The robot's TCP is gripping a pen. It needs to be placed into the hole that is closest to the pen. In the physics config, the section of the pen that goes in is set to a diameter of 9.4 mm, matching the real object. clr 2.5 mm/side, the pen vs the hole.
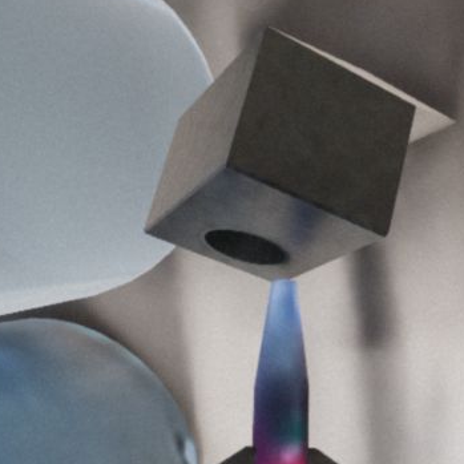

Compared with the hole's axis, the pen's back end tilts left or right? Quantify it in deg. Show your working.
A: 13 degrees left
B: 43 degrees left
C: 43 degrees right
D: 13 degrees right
Leading end at (284, 281)
20 mm back along its center line: (281, 396)
If it were straight, that would be at (256, 390)
The difference has a component of 26.5 px right
At about 5.9 px/mm, that's 26.5 / 5.9 = 4.5 mm
Its back end leans asin(4.5 / 20) = 13° that way, so its leading end points left
=> D
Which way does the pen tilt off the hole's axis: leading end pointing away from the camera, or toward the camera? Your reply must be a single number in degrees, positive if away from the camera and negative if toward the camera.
-9
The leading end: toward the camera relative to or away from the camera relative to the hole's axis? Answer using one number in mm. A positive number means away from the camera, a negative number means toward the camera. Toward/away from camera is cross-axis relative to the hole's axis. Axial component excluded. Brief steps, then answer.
Leading end at (284, 281), hole at (245, 247)
Gap along the axis ≈ 3.9 mm
Pushed straight in, it lands at (289, 261)
Its miss has a component of 1.7 px away from the camera
Scale that way ≈ 1.92 px/mm
Offset = 1.7 / 1.92 = 0.9 mm
=> 0.9
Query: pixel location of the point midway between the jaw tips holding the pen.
(280, 459)
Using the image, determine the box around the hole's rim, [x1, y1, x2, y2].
[204, 229, 285, 264]
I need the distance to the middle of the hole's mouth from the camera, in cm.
15.2 cm
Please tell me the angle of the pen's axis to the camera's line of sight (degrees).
82 degrees
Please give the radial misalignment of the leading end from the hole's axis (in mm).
8.1 mm
